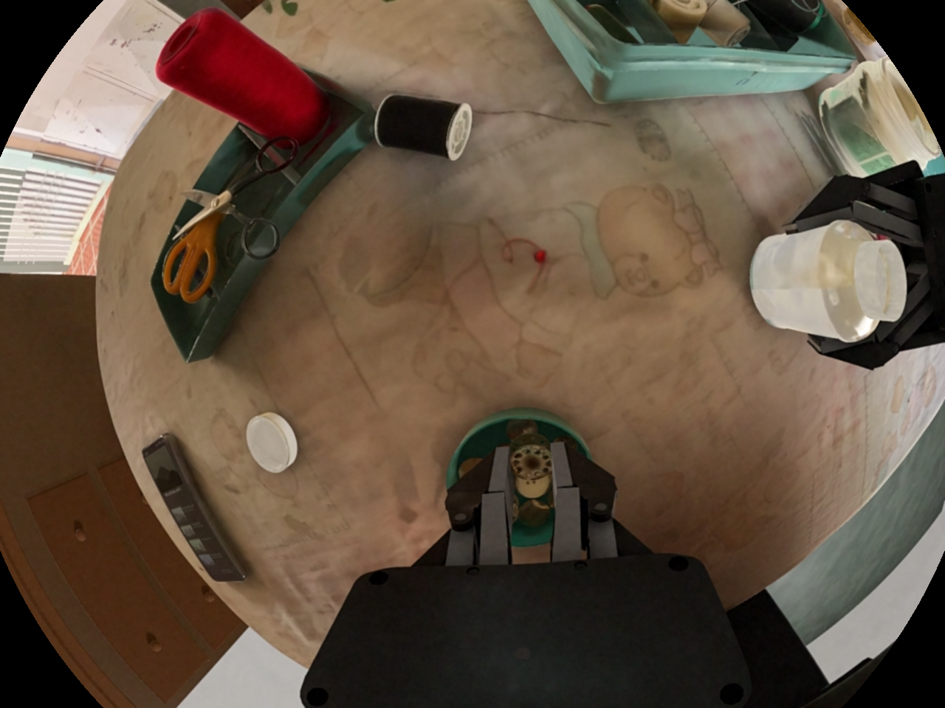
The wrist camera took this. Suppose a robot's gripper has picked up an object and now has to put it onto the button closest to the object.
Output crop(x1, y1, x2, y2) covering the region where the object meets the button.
crop(480, 400, 580, 500)
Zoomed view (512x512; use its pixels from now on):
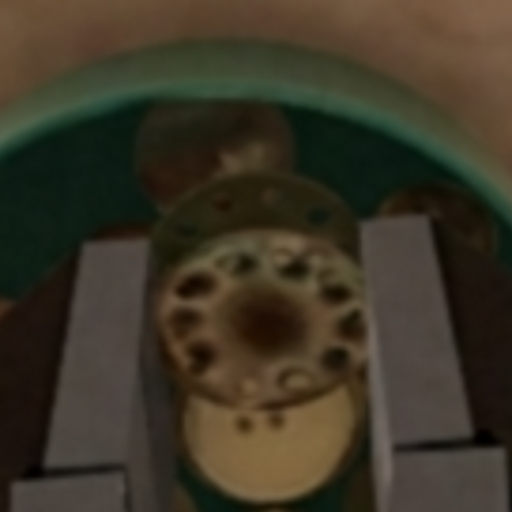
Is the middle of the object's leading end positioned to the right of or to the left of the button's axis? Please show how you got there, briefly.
Leading end at x=257, y=259, button at x=214, y=159
Gap along the axis ≈ 29.9 mm
Pushed straight on, it lands at x=254, y=154
Its miss has a component of 40.2 px to the right
Scale that way ≈ 9.03 px/mm
Offset = 40.2 / 9.03 = 4.5 mm
Answer: right
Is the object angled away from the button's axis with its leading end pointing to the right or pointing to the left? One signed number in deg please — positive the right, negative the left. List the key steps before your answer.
Leading end at x=257, y=259
10 mm back along its center line: x=259, y=322
If it were straight, that would be at x=258, y=302
The difference has a component of 1.1 px to the right
At about 11.13 px/mm, that's 1.1 / 11.13 = 0.1 mm
Its tail end leans asin(0.1 / 10) = 1° that way, so its leading end points to the left
Answer: -1
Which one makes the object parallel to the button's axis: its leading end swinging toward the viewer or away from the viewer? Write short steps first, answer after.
Leading end at x=257, y=259
10 mm back along its center line: x=259, y=322
If it were straight, that would be at x=258, y=302
The difference has a component of 20.5 px away from the viewer
At about 10.01 px/mm, that's 20.5 / 10.01 = 2.0 mm
Its tail end leans asin(2.0 / 10) = 12° that way, so its leading end points toward the viewer
Answer: away
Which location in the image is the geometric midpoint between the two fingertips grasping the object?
x=265, y=362
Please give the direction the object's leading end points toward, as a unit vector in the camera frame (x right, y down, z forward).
[0.12, -0.33, 0.94]
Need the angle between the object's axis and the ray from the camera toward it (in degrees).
35
